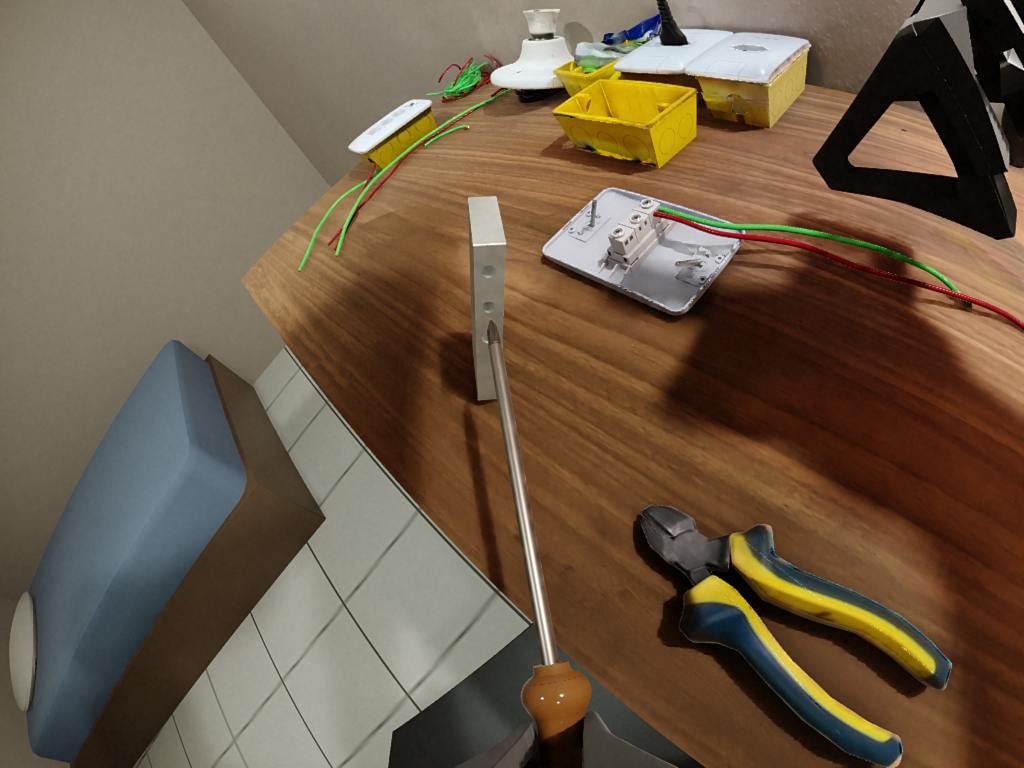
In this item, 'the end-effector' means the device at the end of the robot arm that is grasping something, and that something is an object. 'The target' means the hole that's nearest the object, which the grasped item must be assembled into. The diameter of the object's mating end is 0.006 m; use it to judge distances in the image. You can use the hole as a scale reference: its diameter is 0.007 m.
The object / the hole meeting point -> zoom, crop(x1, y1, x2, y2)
crop(440, 280, 540, 380)
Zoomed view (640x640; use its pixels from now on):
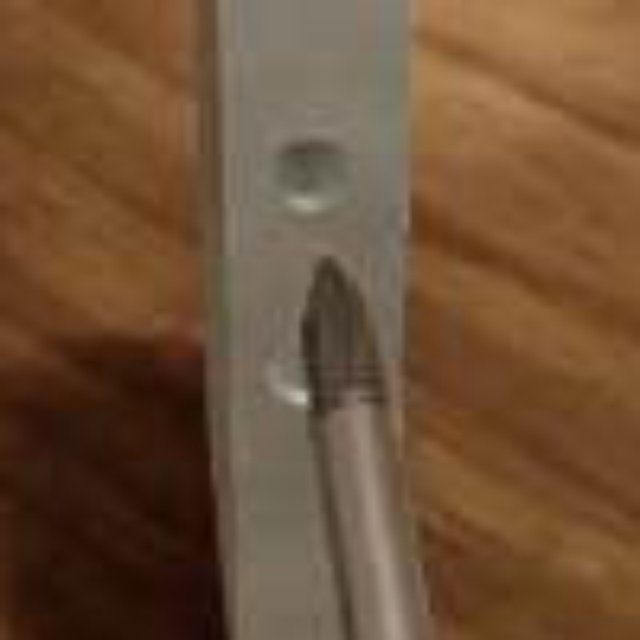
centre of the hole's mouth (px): (312, 174)
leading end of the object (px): (323, 258)
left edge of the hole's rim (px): (264, 180)
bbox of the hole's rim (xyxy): [264, 138, 359, 208]
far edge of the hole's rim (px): (316, 208)
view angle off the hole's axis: 43 deg
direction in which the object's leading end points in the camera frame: [-0.16, -0.85, 0.50]
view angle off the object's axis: 52 deg
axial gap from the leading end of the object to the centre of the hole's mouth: 9.0 mm
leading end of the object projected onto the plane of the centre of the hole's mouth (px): (312, 173)
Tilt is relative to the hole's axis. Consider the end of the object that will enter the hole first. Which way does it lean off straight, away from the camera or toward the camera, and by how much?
Toward the camera, 8°
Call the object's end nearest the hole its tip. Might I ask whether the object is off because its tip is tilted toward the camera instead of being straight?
Yes
